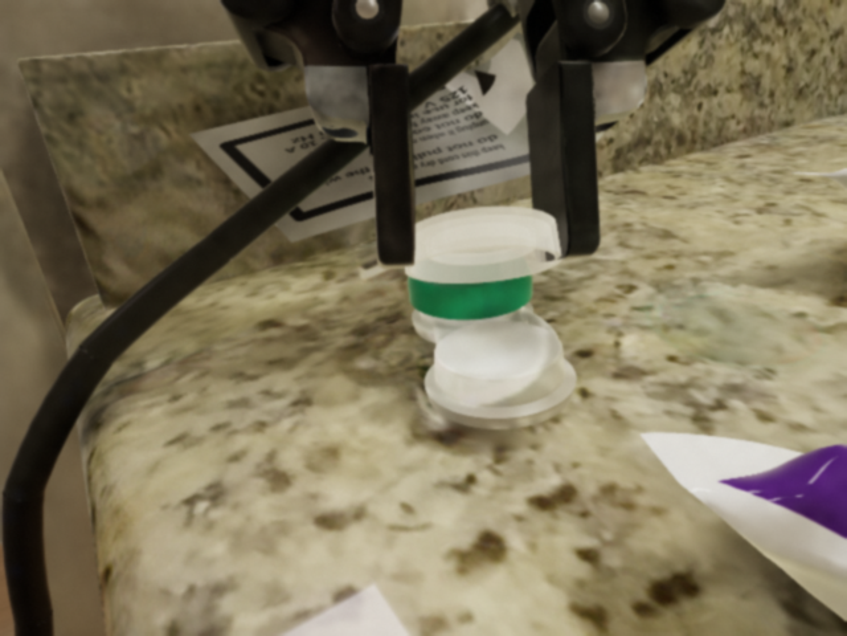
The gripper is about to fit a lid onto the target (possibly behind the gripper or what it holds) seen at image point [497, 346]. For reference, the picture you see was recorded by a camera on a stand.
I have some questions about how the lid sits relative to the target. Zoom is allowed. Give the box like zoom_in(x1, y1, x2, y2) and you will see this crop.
zoom_in(350, 120, 660, 430)
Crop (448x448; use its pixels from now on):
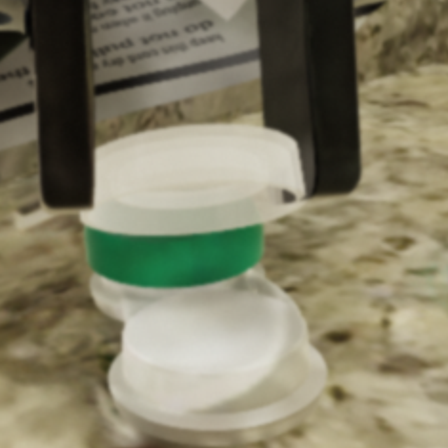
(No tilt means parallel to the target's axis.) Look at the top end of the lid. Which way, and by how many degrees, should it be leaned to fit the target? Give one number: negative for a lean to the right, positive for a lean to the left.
-2°
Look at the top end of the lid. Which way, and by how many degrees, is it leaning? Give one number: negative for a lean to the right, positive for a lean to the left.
+2°
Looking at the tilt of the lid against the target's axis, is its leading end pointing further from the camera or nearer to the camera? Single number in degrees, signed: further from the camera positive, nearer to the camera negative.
-34
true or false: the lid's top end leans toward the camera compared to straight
false
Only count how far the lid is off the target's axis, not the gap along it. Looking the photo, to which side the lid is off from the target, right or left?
Left
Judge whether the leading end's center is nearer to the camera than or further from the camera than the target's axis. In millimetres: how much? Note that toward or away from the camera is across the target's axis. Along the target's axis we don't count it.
3.4 mm further
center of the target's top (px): (213, 325)
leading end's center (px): (191, 212)
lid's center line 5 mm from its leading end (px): (189, 178)
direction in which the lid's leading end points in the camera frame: [0.06, 0.99, -0.16]
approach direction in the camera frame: [0.09, 0.90, 0.42]
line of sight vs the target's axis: 62°
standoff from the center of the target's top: 16.5 mm
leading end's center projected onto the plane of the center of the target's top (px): (197, 315)
